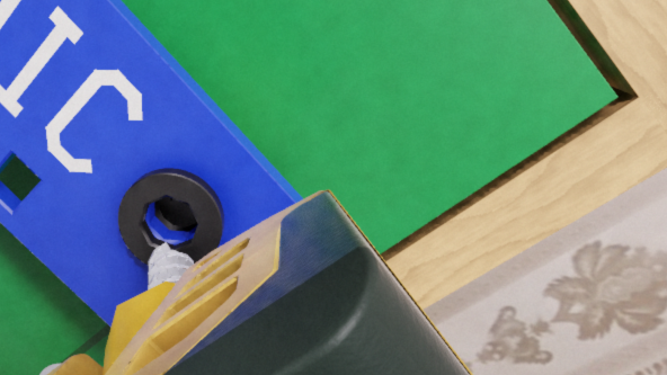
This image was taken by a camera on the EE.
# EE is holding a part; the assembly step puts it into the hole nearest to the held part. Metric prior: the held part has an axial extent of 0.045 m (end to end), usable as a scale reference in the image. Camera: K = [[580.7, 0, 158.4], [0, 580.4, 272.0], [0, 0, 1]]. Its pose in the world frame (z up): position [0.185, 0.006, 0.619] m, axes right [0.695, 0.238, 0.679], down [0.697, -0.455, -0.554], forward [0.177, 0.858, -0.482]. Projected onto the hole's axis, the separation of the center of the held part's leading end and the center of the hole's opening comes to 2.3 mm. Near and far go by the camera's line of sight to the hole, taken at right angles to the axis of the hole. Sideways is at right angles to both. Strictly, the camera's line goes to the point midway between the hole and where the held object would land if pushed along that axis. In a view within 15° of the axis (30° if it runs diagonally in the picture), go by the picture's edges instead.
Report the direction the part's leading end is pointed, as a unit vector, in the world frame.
[-0.22, 0.97, -0.13]
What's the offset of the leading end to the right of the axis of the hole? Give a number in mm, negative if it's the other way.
+4.1
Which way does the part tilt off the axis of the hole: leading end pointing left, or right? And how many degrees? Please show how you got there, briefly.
Leading end at (170, 260)
10 mm back along its center line: (171, 284)
If it were straight, that would be at (160, 281)
The difference has a component of 12.0 px right
At about 4.74 px/mm, that's 12.0 / 4.74 = 2.5 mm
Its back end leans asin(2.5 / 10) = 14° that way, so its leading end points left
Final answer: left, 14°
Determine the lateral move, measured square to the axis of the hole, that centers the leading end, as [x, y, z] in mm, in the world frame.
[-6.0, 0.0, 4.8]
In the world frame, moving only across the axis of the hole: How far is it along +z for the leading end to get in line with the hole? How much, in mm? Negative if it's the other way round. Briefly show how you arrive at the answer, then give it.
Move right ≈ -4.1 mm, along [0.94, 0.00, 0.33]
Move to the far side ≈ -6.5 mm, along [0.33, 0.00, -0.94]
z: -4.1 × 0.33 + -6.5 × -0.94 = 4.8 mm
Final answer: +4.8
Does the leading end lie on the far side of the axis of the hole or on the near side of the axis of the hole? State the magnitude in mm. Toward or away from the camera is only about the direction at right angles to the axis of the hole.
far side, 6.5 mm
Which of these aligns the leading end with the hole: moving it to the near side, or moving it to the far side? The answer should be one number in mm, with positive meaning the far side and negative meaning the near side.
-6.5
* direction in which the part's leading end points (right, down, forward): [-0.01, -0.53, 0.85]
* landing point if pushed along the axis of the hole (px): (172, 256)
